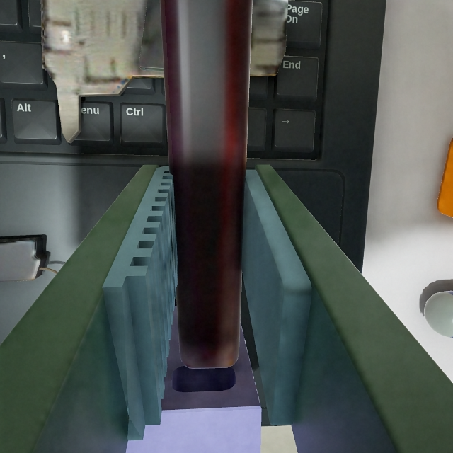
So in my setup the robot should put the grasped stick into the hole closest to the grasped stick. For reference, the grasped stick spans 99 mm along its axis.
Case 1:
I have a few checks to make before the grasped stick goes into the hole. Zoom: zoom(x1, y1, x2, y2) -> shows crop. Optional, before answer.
zoom(90, 160, 350, 420)
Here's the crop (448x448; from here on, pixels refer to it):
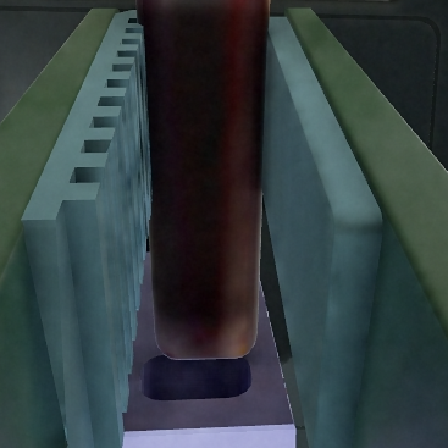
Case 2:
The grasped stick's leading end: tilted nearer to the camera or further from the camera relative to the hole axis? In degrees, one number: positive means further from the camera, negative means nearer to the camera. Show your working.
If it were straight, the grasped stick would be seen about 59° from end-on
It's seen about 44° from end-on
Its tail end leans 59 - 44 = 15° nearer to the camera, so its leading end points further from the camera
So: 15
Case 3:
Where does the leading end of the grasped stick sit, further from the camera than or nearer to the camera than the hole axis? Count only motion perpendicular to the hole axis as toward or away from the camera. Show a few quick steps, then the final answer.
Leading end at [206, 344], hole at [195, 374]
Gap along the axis ≈ 2.0 mm
Pushed straight in, it lands at [206, 355]
Its miss has a component of 18.7 px further from the camera
Scale that way ≈ 3.67 px/mm
Offset = 18.7 / 3.67 = 5.1 mm
So: further
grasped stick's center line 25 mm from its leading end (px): [205, 214]
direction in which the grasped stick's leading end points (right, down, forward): [-0.01, 0.91, 0.41]
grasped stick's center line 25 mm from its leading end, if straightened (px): [205, 195]
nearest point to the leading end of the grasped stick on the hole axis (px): [195, 362]
